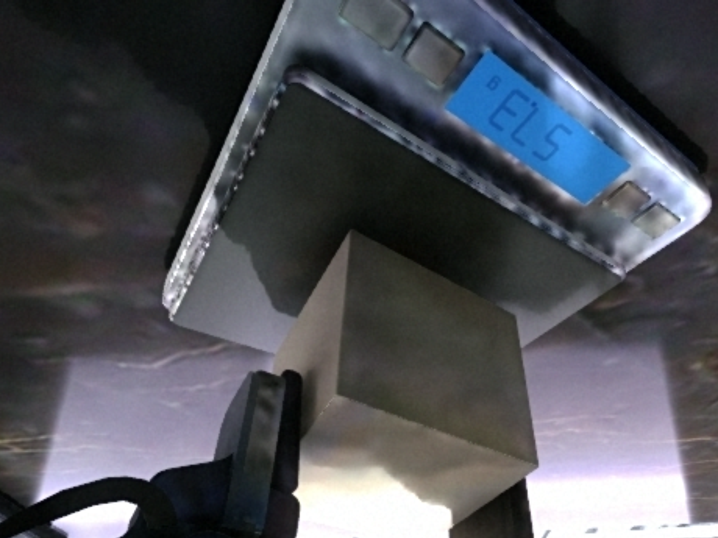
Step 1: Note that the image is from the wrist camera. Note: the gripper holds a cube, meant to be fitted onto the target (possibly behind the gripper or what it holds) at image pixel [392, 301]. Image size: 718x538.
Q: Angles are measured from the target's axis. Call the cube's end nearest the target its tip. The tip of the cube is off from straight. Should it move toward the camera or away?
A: toward
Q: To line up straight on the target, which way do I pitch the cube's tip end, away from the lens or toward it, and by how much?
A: Toward the lens, 11.8°
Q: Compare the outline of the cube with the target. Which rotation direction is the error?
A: Counterclockwise
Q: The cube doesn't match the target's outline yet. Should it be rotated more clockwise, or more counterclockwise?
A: It should be rotated more clockwise.
